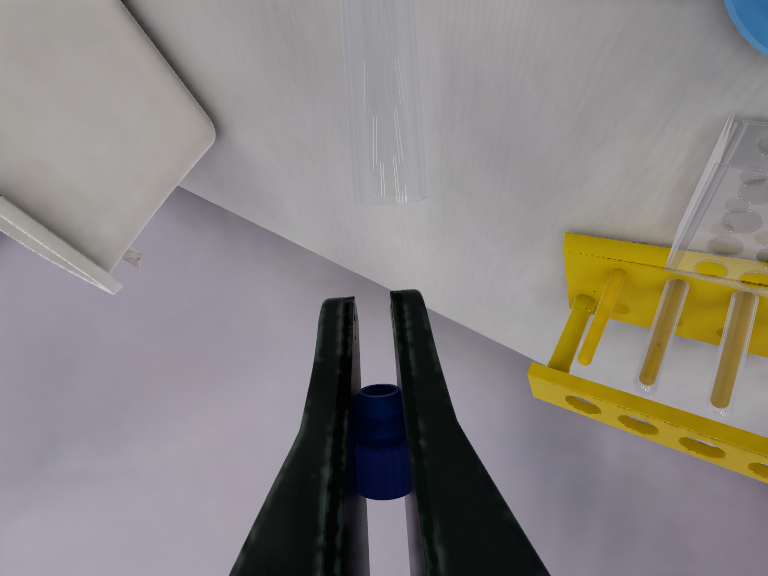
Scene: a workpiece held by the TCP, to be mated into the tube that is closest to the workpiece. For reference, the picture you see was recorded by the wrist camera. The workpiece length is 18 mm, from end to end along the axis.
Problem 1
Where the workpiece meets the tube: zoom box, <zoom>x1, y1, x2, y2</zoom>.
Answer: <zoom>180, 170, 570, 560</zoom>
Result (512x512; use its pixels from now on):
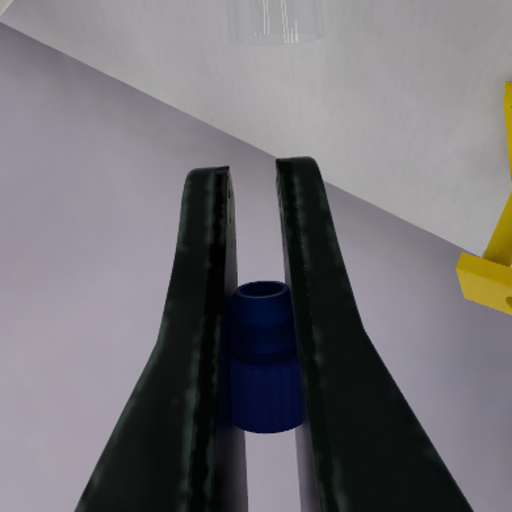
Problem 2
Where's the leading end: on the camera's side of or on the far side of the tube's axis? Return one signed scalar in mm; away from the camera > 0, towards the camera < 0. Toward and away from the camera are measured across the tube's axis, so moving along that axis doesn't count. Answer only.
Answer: 8.0
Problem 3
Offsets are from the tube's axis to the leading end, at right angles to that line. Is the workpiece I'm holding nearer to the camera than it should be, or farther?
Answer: It's farther than it should be.
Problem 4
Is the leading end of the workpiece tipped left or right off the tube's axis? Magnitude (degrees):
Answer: 0 degrees
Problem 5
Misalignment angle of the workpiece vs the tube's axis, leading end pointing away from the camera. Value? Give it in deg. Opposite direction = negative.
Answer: -1
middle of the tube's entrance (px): [276, 39]
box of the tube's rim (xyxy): [235, 33, 319, 44]
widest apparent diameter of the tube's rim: 84 px
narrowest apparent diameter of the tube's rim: 10 px
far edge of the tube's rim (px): [276, 44]
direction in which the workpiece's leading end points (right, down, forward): [-0.07, -0.99, -0.09]
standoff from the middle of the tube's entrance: 33.5 mm
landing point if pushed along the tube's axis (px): [245, 48]
